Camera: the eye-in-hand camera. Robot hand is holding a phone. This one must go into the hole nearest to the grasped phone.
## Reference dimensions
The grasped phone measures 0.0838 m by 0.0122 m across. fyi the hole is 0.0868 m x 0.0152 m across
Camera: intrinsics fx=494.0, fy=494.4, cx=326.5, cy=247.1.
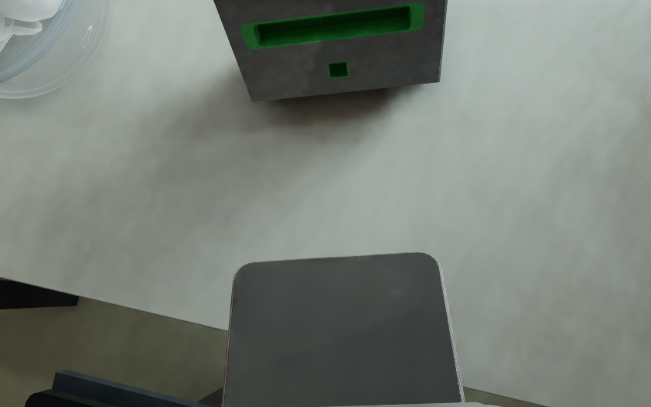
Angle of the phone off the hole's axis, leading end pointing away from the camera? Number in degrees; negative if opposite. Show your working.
If it were straight, the phone would be seen about 65° from end-on
It's seen about 59° from end-on
Its back end leans 65 - 59 = 6° toward the camera, so its leading end points away from the camera
Answer: 6
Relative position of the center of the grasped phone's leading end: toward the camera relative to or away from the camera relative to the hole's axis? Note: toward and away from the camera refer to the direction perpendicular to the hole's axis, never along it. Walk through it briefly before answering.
Leading end at (336, 261), hole at (331, 27)
Gap along the axis ≈ 145.0 mm
Pushed straight in, it lands at (330, 19)
Its miss has a component of 7.5 px toward the camera
Scale that way ≈ 1.55 px/mm
Offset = 7.5 / 1.55 = 4.8 mm
Answer: toward
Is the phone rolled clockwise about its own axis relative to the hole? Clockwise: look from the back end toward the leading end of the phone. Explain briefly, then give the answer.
Across its leading end, its midline runs from (246, 267) to (427, 256)
Matched to the hole, that would run from (247, 269) to (428, 253)
So it's rolled about 3° clockwise
Answer: yes
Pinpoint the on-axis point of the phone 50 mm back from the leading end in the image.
(340, 380)
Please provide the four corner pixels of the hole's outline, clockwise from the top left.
(251, 25), (411, 5), (410, 29), (258, 47)
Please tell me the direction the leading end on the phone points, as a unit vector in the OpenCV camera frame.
[-0.02, -0.84, 0.54]
